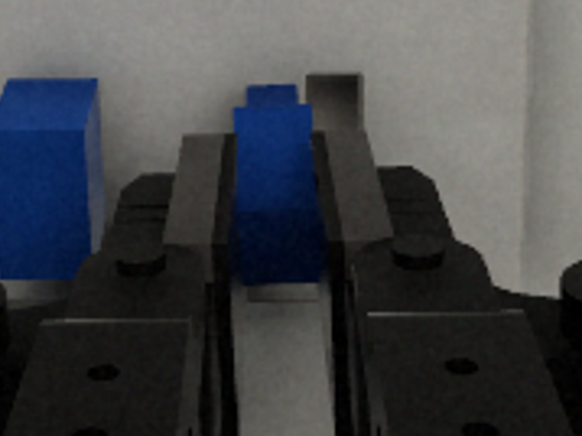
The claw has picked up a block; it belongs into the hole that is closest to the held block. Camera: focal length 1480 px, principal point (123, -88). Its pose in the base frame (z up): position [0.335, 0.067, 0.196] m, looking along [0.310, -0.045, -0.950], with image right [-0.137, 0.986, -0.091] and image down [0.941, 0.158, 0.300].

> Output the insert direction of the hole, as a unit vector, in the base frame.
[0.00, 0.00, -1.00]
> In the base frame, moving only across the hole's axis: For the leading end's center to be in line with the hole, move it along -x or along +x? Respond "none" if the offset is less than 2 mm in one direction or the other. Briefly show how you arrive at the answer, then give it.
Move right ≈ 8.1 mm, along [-0.22, 0.97, 0.00]
Move to the far side ≈ 0.5 mm, along [0.97, 0.22, 0.00]
x: 8.1 × -0.22 + 0.5 × 0.97 = -1.3 mm
Answer: none
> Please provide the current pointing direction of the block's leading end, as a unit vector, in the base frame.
[0.01, -0.01, -1.00]
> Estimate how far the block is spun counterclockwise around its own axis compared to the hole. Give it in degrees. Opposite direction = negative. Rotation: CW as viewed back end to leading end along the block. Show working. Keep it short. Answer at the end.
Across its leading end, its midline runs from (249, 149) to (300, 147)
Matched to the hole, that would run from (249, 149) to (300, 148)
So it's rolled about 1° counterclockwise
Answer: 1
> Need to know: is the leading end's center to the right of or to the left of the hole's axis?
left
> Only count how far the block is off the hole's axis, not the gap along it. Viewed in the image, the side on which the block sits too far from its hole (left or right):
Left
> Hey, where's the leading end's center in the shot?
(275, 148)
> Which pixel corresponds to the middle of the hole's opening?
(336, 141)
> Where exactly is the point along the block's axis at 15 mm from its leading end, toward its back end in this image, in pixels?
(277, 203)
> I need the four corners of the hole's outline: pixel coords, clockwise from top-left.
(305, 75), (362, 74), (365, 204), (310, 205)
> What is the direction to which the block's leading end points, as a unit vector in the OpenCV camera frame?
[0.08, -0.29, 0.95]
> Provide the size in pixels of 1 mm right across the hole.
7.5
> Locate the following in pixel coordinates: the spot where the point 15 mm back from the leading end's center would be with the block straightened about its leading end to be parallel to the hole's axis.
(276, 204)
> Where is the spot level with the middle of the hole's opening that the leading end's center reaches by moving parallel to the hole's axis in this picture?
(275, 140)
